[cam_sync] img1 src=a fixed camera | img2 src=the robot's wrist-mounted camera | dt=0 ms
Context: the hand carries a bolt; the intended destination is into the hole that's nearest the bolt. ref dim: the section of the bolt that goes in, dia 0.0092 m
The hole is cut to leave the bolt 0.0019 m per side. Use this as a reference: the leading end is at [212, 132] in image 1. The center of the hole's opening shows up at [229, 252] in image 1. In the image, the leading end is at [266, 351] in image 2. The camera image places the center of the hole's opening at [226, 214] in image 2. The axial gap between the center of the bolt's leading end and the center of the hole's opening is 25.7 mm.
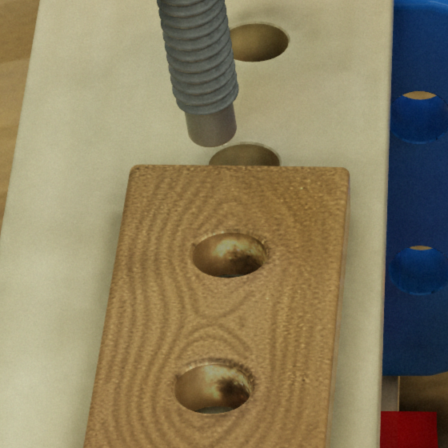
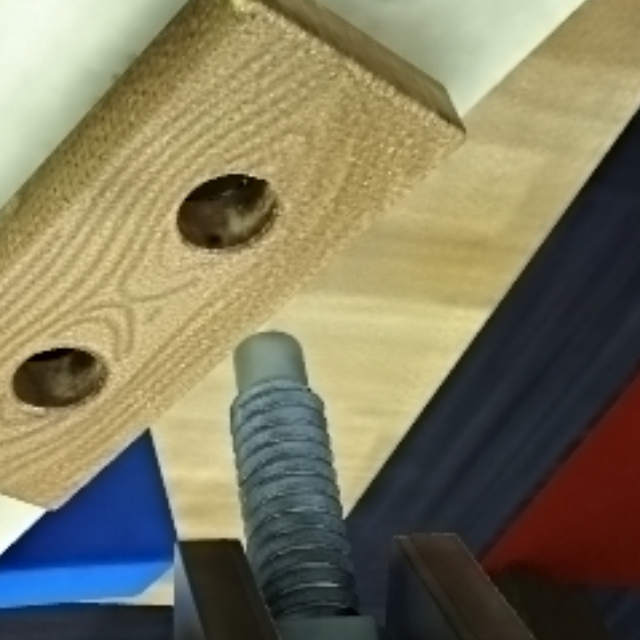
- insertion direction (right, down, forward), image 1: [0.07, 0.77, 0.63]
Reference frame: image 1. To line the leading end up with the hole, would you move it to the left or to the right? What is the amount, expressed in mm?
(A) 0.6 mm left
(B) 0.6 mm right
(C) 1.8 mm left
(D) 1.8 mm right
D
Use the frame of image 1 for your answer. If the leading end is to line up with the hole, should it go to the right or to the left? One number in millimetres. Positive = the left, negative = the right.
-1.8
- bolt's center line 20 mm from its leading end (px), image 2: [287, 486]
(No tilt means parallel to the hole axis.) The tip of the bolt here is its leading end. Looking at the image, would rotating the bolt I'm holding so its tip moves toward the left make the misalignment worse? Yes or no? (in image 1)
No
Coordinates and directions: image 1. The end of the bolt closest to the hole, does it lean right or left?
It leans right.
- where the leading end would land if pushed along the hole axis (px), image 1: [218, 250]
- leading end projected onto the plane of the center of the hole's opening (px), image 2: [219, 206]
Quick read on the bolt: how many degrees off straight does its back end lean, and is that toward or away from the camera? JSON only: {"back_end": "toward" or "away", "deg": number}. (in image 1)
{"back_end": "toward", "deg": 5}
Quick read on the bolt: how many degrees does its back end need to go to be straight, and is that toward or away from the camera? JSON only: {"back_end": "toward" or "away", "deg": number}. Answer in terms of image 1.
{"back_end": "away", "deg": 5}
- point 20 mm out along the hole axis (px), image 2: [263, 325]
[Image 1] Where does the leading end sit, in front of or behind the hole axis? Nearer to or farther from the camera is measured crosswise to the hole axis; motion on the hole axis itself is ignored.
behind
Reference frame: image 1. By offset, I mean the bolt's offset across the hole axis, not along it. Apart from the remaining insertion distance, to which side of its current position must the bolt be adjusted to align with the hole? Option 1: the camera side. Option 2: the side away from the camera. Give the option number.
1
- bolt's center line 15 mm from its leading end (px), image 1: [201, 66]
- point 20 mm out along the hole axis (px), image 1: [224, 161]
